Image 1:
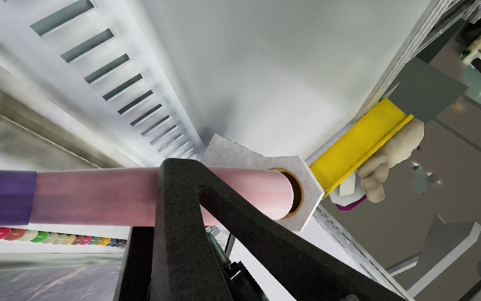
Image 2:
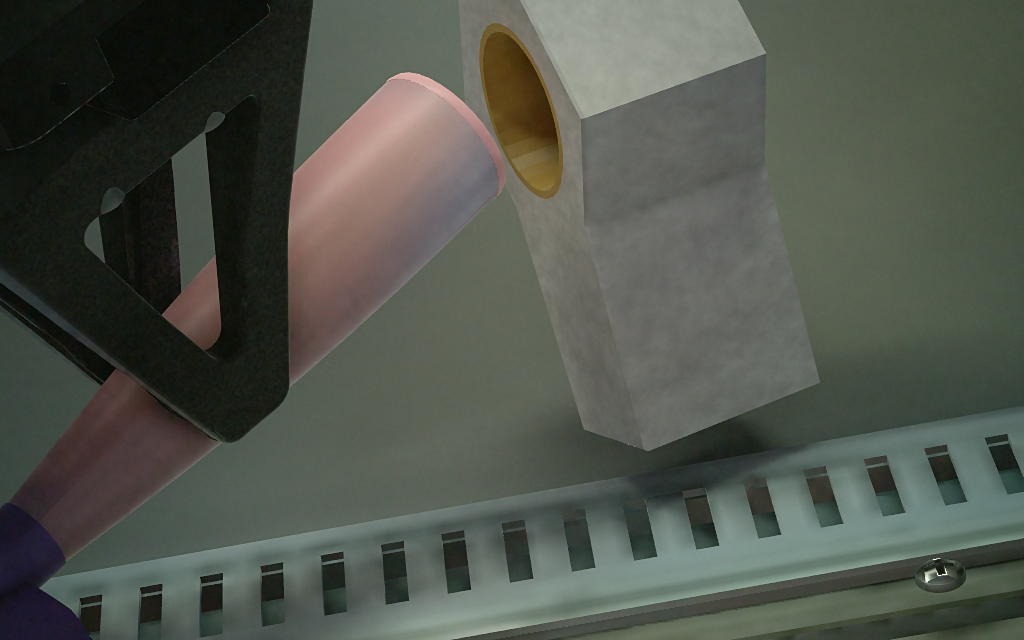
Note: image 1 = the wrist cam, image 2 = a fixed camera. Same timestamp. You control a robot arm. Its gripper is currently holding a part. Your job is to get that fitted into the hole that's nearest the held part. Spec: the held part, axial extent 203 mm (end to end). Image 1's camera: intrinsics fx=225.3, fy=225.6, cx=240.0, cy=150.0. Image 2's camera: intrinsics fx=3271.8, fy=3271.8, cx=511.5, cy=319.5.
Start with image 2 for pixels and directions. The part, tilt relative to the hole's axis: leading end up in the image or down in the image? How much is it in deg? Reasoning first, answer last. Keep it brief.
Leading end at [452, 131]
50 mm back along its center line: [255, 307]
If it were straight, that would be at [190, 224]
The difference has a component of 99.0 px down in the image
At about 5.93 px/mm, that's 99.0 / 5.93 = 16.7 mm
Its tail end leans asin(16.7 / 50) = 20° that way, so its leading end points up in the image
So: Up, 20°
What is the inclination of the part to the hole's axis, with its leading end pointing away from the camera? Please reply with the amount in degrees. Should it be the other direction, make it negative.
10
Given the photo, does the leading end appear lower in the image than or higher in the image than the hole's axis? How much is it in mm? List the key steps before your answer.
Leading end at [452, 131], hole at [520, 111]
Gap along the axis ≈ 13.2 mm
Pushed straight in, it lands at [519, 108]
Its miss has a component of 3.7 px up in the image
Scale that way ≈ 5.69 px/mm
Offset = 3.7 / 5.69 = 0.7 mm
So: Higher, 0.7 mm
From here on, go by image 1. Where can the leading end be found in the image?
[274, 193]
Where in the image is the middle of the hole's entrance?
[278, 192]
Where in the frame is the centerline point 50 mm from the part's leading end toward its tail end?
[204, 199]
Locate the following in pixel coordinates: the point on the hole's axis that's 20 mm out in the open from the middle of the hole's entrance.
[270, 193]
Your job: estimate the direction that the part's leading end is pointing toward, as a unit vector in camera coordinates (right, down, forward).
[0.69, 0.08, 0.72]
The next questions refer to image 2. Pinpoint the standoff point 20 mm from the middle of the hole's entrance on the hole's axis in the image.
[419, 147]
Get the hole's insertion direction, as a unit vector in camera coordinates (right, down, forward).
[0.88, -0.33, 0.33]
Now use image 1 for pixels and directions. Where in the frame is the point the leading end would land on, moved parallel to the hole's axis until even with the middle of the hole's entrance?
[279, 192]
